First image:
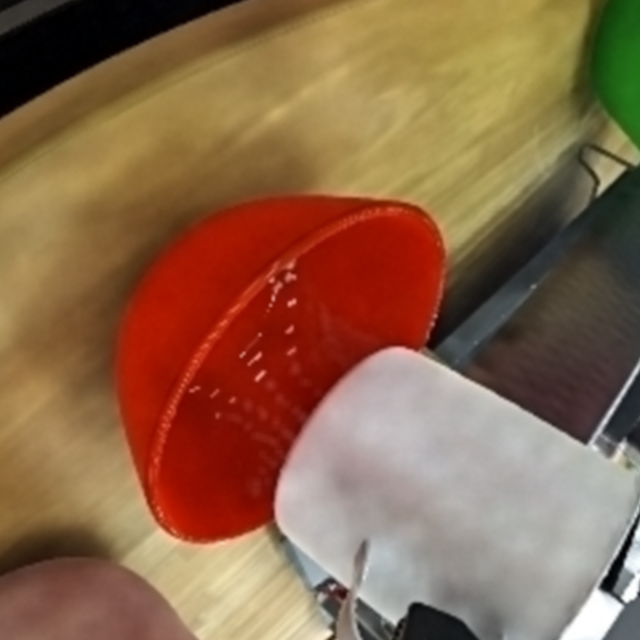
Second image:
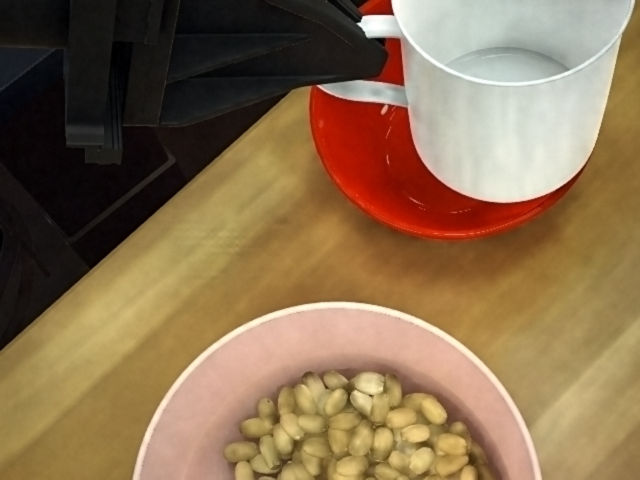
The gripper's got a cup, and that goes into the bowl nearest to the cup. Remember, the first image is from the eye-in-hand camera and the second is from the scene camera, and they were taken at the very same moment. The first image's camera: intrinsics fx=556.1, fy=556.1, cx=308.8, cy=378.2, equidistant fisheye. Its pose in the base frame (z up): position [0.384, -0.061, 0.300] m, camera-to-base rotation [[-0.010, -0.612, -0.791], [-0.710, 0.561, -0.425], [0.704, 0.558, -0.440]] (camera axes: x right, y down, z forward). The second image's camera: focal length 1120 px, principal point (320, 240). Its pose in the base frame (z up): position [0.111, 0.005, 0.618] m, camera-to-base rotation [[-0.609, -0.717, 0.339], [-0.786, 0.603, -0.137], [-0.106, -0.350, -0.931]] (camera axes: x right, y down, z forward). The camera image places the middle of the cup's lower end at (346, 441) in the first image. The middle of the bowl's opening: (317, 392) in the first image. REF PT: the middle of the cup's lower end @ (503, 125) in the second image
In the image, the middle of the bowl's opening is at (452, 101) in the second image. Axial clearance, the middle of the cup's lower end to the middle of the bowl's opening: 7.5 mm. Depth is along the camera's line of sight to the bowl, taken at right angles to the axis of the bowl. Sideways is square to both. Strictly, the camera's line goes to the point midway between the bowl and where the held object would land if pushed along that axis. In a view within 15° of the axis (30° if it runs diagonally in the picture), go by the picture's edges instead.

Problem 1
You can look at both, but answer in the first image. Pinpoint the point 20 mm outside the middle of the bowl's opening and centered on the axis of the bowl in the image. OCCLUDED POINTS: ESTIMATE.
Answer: (372, 436)
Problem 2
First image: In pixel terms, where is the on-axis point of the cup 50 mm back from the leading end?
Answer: (484, 533)
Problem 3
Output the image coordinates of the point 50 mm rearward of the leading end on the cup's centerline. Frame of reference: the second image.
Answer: (508, 44)
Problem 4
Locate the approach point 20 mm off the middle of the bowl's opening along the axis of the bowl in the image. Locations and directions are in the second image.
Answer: (452, 75)
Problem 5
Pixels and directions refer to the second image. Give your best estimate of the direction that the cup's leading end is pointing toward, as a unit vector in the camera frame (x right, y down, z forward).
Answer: [0.11, 0.44, 0.89]
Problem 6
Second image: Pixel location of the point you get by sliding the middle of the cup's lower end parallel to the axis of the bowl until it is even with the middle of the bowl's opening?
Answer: (502, 134)
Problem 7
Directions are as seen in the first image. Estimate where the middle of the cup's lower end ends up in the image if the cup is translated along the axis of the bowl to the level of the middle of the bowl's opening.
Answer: (328, 426)
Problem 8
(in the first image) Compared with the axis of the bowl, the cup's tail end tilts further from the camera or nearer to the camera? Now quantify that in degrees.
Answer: Nearer, 3 degrees
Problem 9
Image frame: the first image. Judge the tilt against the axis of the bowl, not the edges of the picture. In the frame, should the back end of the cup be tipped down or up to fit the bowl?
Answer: down
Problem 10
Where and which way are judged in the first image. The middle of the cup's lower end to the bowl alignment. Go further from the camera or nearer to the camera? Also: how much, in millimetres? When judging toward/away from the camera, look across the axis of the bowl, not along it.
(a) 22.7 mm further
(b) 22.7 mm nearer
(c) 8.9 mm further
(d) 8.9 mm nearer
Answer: b
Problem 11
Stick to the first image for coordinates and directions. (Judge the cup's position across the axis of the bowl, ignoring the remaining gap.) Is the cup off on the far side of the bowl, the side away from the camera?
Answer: Yes
